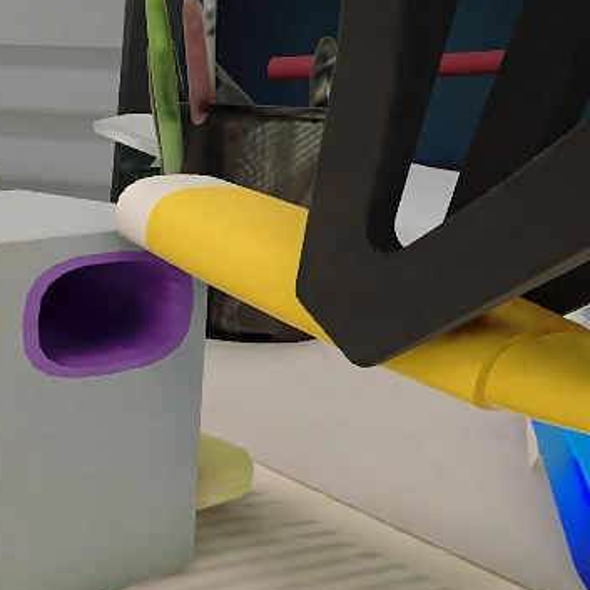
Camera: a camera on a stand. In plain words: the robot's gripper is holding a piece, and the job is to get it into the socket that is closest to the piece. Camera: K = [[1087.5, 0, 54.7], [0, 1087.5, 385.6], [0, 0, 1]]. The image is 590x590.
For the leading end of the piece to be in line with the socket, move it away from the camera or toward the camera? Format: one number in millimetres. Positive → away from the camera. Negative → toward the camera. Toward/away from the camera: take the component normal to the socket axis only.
-6.4

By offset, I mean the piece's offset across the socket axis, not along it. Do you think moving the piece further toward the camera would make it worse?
No

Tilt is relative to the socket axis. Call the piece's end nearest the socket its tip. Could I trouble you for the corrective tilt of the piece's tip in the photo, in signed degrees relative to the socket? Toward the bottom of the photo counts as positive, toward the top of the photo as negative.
+11°

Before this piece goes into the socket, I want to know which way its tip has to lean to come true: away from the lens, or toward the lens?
Toward the lens
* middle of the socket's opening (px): (113, 313)
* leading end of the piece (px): (169, 206)
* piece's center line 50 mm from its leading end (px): (411, 312)
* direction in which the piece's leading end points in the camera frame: [-0.58, -0.40, 0.71]
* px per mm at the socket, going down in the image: 6.0
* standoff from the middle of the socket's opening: 1.4 mm
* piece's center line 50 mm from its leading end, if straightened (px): (439, 244)
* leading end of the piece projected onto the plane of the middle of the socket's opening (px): (163, 205)
